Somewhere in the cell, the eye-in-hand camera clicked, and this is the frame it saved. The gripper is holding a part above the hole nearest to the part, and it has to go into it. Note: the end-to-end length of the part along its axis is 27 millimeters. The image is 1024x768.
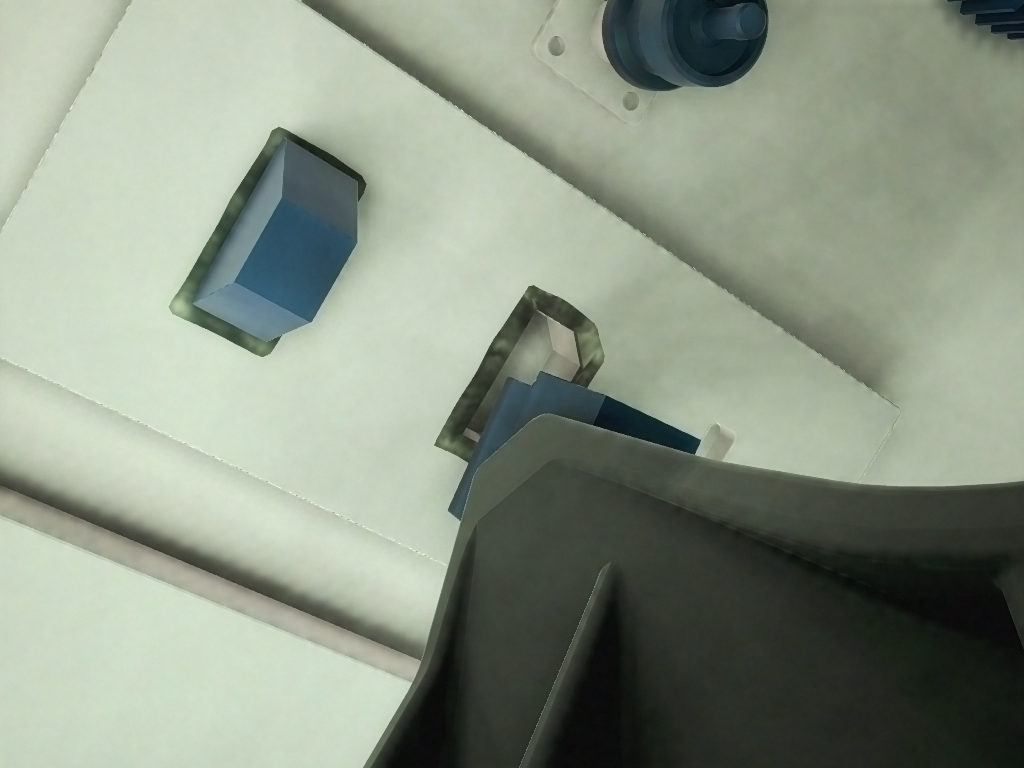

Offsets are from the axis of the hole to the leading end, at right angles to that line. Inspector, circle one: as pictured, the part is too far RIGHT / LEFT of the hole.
Left
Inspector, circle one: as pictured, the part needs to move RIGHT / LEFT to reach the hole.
Right
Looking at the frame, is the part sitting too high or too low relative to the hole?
Too low
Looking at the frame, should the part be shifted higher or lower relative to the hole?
Higher
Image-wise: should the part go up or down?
Up
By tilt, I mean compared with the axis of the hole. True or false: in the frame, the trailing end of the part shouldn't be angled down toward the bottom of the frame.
False
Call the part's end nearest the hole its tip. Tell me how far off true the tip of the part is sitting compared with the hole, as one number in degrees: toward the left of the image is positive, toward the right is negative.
2°
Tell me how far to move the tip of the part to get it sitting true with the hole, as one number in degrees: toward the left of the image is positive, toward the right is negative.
-2°
